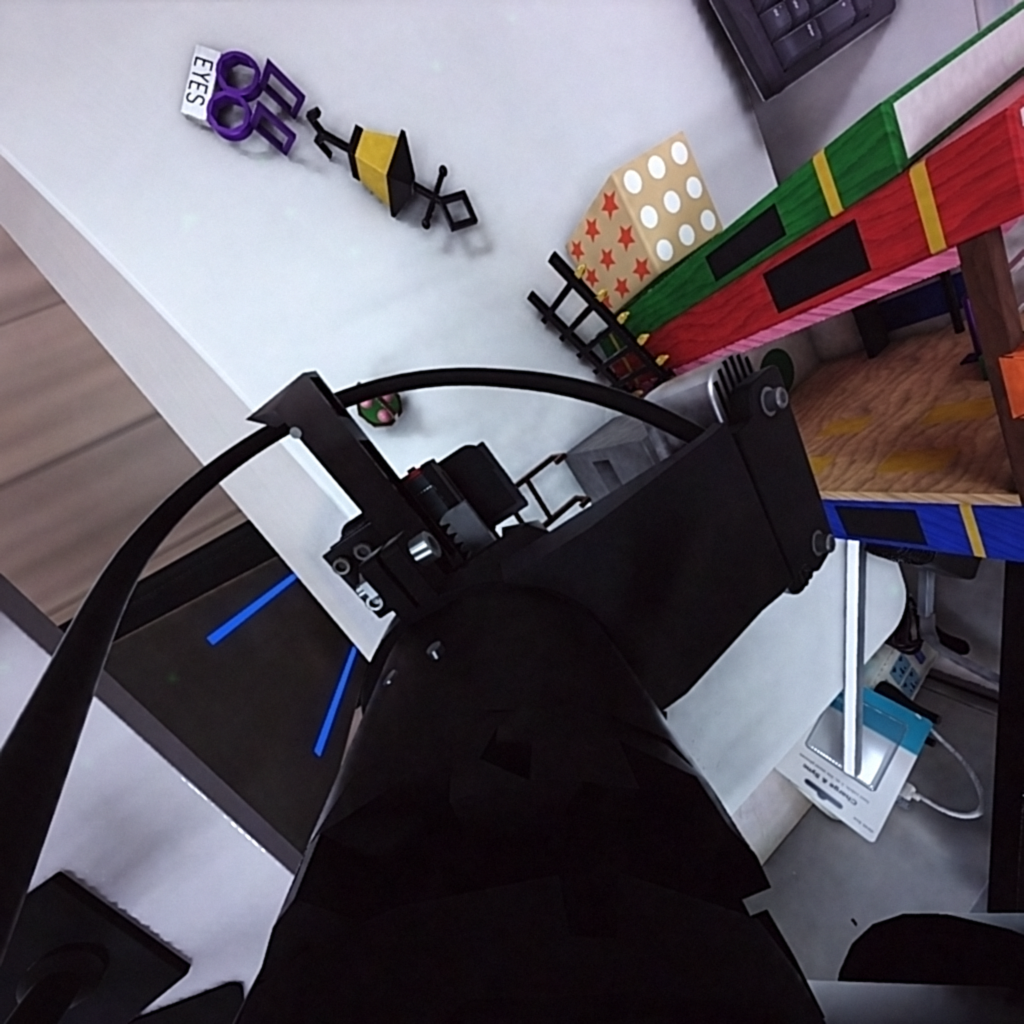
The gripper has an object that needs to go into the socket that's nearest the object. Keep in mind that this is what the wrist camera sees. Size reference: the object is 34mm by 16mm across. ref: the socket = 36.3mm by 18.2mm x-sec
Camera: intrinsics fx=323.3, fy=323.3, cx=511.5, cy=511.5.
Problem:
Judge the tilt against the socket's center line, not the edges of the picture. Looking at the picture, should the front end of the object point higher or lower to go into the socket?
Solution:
lower
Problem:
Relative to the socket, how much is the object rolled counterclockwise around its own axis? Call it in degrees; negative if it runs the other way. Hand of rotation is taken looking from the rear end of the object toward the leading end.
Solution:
-5
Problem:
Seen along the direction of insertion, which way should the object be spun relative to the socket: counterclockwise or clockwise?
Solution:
It should be spun counterclockwise.
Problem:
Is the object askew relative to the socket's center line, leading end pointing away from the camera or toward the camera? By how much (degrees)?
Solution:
4° away
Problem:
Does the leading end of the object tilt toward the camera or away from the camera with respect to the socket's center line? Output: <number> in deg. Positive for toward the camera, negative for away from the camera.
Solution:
-4
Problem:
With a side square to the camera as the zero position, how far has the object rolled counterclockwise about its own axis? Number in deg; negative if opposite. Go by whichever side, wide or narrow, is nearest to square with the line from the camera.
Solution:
-21
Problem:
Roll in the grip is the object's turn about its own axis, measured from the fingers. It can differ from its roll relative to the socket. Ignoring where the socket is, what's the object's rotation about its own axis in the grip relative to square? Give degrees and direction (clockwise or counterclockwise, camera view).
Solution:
5° clockwise
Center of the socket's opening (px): (614, 485)
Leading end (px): (571, 476)
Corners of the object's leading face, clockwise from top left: (551, 453), (565, 452), (592, 500), (577, 498)
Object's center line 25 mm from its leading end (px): (541, 501)
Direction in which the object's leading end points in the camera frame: [0.75, -0.61, 0.26]
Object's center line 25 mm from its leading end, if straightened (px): (540, 501)
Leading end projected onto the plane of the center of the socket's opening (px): (595, 458)
